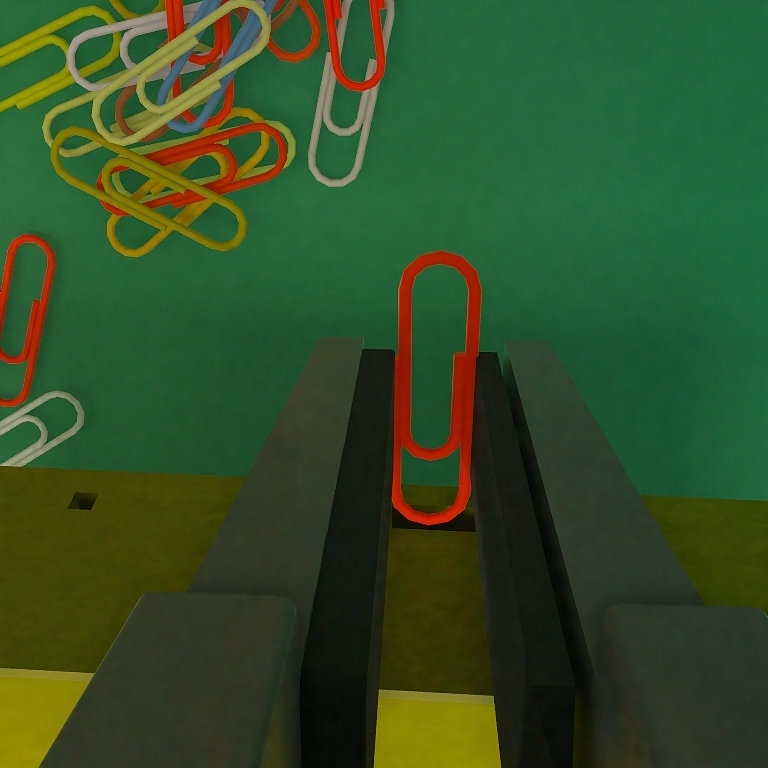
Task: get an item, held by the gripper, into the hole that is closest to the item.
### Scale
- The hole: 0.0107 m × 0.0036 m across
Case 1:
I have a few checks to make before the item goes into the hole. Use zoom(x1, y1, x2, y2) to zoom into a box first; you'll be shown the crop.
zoom(240, 260, 650, 670)
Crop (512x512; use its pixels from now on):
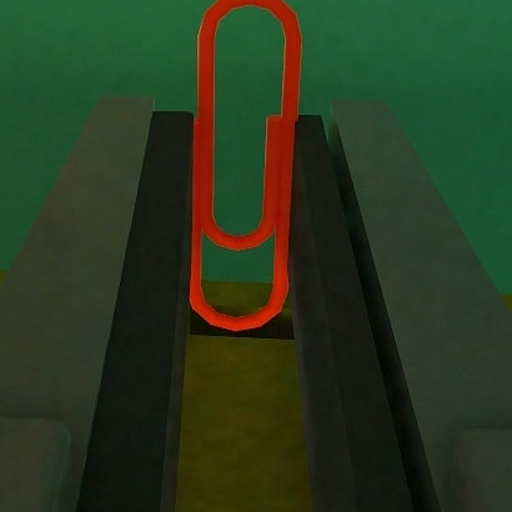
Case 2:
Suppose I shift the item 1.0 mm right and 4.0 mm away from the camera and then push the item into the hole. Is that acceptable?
No. Tilt the item's tail end 12° toward the camera, pivoting on its leading end. Then make that move, and push it straight in.
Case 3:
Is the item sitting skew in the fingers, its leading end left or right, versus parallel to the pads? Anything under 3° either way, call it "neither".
neither
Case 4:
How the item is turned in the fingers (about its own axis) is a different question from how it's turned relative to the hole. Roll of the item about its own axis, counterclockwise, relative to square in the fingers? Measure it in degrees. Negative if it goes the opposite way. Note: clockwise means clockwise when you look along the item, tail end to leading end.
-1
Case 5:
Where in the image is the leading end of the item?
(235, 330)
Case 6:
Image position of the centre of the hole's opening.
(248, 322)
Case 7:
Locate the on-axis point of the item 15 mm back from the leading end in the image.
(240, 156)
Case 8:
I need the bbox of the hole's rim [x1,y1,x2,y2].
[184, 304, 312, 340]
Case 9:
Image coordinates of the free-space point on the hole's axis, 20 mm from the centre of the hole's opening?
(260, 121)
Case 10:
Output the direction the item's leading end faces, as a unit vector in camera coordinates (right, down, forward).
[0.00, 0.92, 0.40]
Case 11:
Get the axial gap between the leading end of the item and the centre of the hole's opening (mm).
2.8 mm
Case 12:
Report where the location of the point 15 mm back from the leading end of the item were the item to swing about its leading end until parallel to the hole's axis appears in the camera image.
(243, 177)
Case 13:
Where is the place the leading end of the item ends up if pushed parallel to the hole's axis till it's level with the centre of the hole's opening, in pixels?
(234, 355)
